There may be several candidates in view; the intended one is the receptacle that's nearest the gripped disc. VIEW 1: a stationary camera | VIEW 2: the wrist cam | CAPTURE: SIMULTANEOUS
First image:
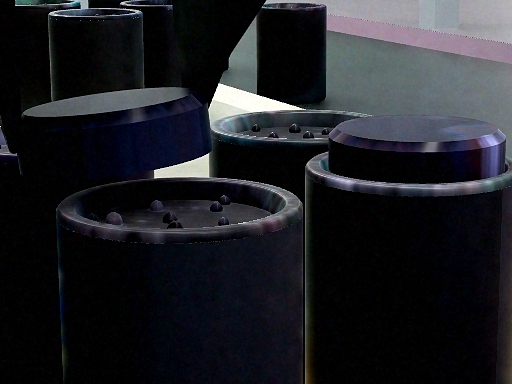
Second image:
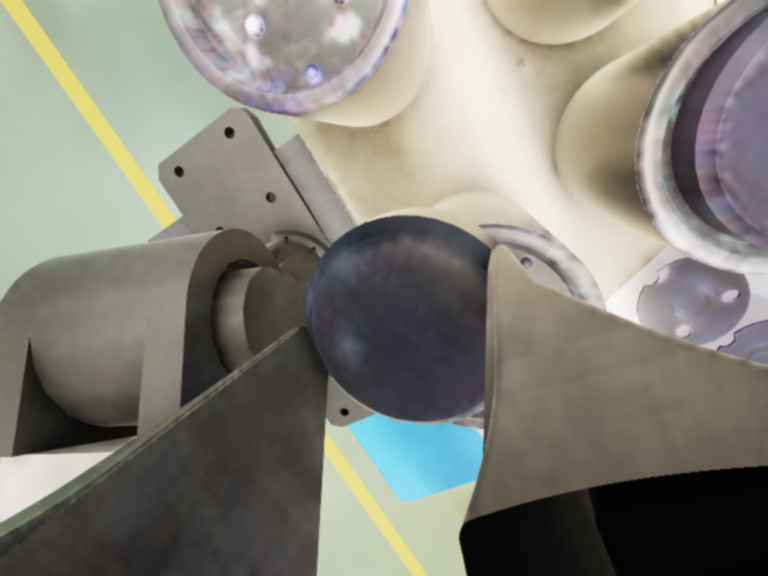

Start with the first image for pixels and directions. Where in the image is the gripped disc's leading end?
(117, 159)

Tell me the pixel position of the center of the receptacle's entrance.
(179, 202)

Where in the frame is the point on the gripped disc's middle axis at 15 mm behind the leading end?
(110, 110)

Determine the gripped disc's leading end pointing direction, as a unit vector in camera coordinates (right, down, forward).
[0.12, 0.97, 0.19]

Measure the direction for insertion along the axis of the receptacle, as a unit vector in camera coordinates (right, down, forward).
[0.01, 0.98, 0.22]

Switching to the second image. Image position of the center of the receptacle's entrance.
(485, 338)

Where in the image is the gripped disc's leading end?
(418, 308)

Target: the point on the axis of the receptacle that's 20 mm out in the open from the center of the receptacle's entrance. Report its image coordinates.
(491, 371)

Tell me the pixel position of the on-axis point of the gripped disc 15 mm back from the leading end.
(407, 329)

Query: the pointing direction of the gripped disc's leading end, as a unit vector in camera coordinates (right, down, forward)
[0.27, -0.31, 0.91]

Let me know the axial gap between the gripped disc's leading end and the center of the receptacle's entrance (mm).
10 mm

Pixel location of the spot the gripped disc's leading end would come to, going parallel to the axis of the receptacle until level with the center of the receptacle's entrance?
(421, 296)

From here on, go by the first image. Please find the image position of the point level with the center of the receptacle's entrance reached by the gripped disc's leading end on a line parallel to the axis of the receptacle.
(118, 191)

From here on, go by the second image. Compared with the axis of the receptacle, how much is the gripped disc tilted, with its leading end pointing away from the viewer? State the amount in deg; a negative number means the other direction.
+1

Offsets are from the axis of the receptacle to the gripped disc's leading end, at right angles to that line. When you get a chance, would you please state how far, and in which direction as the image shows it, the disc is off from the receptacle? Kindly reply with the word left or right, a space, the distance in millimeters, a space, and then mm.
left 20 mm

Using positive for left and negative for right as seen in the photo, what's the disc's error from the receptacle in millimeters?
+20 mm

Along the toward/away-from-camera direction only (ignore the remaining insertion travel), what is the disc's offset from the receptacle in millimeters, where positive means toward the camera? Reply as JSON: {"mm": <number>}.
{"mm": 14}

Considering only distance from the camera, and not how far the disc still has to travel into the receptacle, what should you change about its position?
Move it farther from the camera
